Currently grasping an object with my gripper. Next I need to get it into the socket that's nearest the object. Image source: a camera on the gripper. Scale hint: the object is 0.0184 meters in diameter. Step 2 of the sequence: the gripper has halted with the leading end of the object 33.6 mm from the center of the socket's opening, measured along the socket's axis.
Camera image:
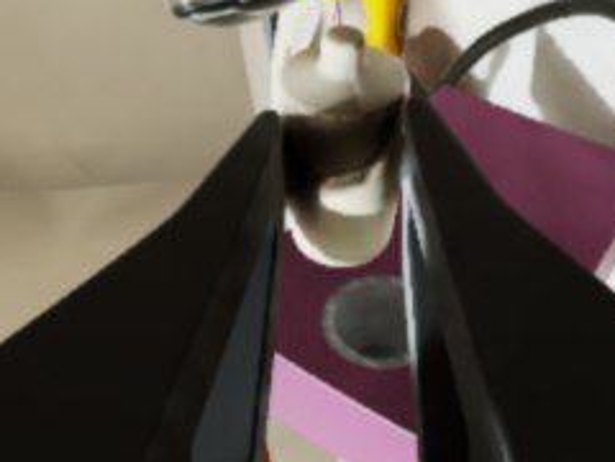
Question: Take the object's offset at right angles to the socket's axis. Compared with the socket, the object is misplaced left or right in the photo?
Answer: Left

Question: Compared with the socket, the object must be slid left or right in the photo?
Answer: Right

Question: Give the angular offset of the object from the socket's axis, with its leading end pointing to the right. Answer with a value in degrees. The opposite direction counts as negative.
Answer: 0.1

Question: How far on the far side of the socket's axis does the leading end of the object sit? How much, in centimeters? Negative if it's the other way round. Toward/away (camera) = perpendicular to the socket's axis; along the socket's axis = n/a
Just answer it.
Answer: -0.74

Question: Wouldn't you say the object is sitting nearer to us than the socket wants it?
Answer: Yes

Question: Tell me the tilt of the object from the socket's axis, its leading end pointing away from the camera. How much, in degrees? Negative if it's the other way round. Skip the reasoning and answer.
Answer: 0.0

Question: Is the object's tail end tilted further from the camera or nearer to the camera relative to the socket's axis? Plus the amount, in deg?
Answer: 0.0 degrees

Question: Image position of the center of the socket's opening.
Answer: (382, 319)

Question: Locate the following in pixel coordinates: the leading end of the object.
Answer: (341, 233)

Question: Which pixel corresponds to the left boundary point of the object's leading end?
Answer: (292, 230)

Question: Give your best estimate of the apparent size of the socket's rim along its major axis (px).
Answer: 99 px

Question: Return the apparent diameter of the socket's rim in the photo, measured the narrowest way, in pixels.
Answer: 76 px

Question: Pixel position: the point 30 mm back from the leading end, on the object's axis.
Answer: (343, 87)

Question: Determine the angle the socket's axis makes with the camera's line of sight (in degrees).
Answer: 36.4 degrees

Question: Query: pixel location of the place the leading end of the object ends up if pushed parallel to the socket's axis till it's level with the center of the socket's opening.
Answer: (340, 348)

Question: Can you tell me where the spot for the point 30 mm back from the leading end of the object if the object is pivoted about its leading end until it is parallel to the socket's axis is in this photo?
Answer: (343, 87)

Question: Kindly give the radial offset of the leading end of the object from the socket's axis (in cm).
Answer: 1.08 cm
